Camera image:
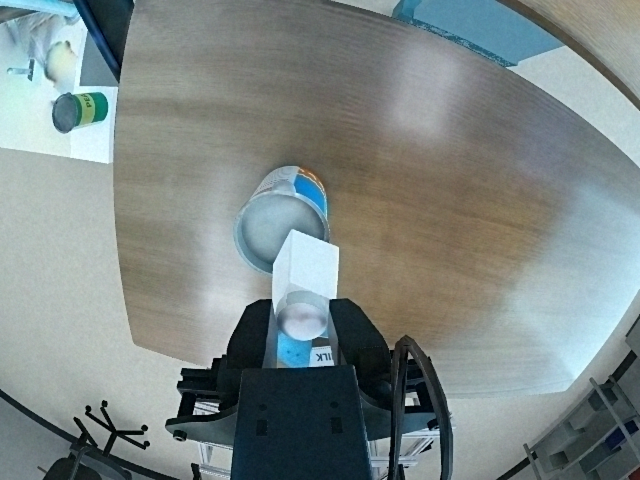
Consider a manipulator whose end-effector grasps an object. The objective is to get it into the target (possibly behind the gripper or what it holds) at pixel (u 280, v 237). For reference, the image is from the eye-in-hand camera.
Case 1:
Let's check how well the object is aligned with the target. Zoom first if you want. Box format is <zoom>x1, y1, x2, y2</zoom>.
<zoom>190, 160, 400, 370</zoom>
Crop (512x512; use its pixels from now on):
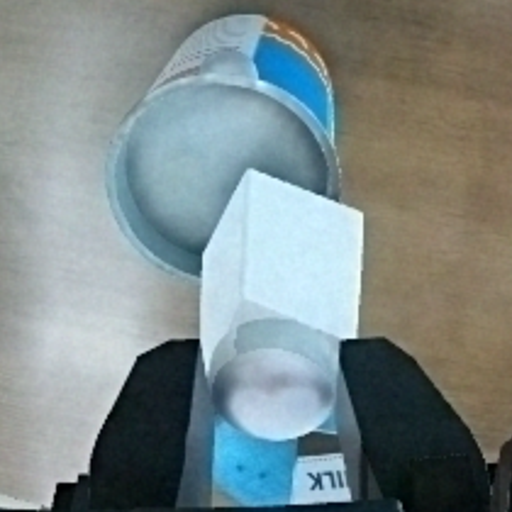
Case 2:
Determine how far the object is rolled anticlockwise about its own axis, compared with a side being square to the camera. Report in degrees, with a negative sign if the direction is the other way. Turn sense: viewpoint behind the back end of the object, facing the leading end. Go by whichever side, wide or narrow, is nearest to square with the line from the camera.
-19
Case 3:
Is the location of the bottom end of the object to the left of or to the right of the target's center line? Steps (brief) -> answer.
Leading end at (283, 235), target at (221, 188)
Gap along the axis ≈ 1.5 mm
Pushed straight in, it lands at (283, 233)
Its miss has a component of 69.7 px to the right
Scale that way ≈ 3.54 px/mm
Offset = 69.7 / 3.54 = 19.7 mm
Answer: Right
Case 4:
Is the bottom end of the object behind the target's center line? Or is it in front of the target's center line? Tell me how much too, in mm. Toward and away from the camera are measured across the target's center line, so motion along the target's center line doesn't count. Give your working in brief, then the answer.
Leading end at (283, 235), target at (221, 188)
Gap along the axis ≈ 1.5 mm
Pushed straight in, it lands at (283, 233)
Its miss has a component of 33.1 px away from the viewer
Scale that way ≈ 3.15 px/mm
Offset = 33.1 / 3.15 = 10.5 mm
Answer: Behind, 10.5 mm
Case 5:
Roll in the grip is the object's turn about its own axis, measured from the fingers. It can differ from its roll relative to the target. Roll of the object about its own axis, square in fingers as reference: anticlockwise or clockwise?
Clockwise
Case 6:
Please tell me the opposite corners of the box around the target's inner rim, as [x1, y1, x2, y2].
[115, 84, 329, 280]
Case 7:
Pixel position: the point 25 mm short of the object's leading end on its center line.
(279, 282)
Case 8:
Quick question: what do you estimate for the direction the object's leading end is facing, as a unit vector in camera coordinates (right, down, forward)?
[0.00, -0.42, 0.91]
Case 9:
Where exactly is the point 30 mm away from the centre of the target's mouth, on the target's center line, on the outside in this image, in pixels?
(206, 240)
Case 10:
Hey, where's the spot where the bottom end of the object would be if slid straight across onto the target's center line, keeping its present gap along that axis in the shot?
(220, 190)
